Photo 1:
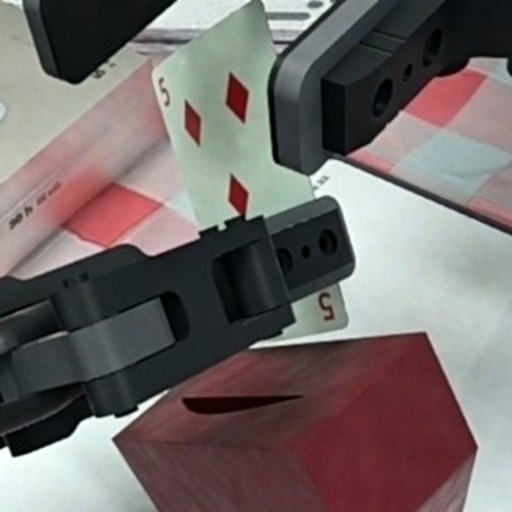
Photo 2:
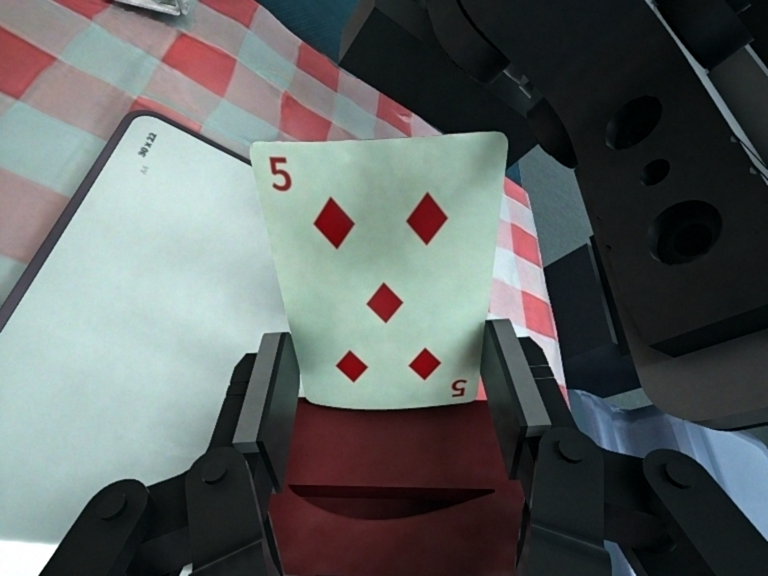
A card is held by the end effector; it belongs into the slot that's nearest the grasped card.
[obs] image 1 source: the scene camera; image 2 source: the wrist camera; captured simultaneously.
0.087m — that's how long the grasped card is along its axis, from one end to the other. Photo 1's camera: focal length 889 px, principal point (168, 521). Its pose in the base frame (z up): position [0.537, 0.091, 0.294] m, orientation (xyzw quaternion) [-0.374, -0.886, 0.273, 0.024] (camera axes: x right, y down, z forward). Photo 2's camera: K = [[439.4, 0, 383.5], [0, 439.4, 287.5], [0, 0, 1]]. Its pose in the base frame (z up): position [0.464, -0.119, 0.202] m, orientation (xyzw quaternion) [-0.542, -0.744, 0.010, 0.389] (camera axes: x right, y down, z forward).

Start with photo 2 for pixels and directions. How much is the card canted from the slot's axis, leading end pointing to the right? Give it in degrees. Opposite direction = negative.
1.1

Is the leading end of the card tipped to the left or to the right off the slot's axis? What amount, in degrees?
Right, 1.1 degrees

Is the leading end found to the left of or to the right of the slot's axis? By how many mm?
Right, 0.9 mm

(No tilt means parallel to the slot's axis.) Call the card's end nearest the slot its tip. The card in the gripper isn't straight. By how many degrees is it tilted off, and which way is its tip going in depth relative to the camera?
15.1°, tip toward the camera

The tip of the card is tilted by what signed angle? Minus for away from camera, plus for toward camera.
+15.1°

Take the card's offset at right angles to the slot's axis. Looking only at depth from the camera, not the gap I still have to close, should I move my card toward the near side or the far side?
Toward the near side.

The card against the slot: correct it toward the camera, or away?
toward the camera
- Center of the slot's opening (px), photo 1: (227, 405)
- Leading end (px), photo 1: (284, 339)
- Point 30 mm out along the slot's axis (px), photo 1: (176, 318)
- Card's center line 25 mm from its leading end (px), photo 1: (260, 258)
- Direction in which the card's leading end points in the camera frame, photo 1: [0.32, 0.91, 0.27]
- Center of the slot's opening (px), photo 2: (390, 503)
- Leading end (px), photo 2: (390, 405)
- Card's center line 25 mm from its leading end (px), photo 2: (387, 349)
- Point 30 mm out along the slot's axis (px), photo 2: (389, 472)
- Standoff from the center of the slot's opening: 3.9 mm
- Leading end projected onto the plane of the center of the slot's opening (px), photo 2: (390, 409)
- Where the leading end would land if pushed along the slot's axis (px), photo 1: (290, 350)

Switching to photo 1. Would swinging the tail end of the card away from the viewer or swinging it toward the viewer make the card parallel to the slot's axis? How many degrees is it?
Toward, 9.6 degrees
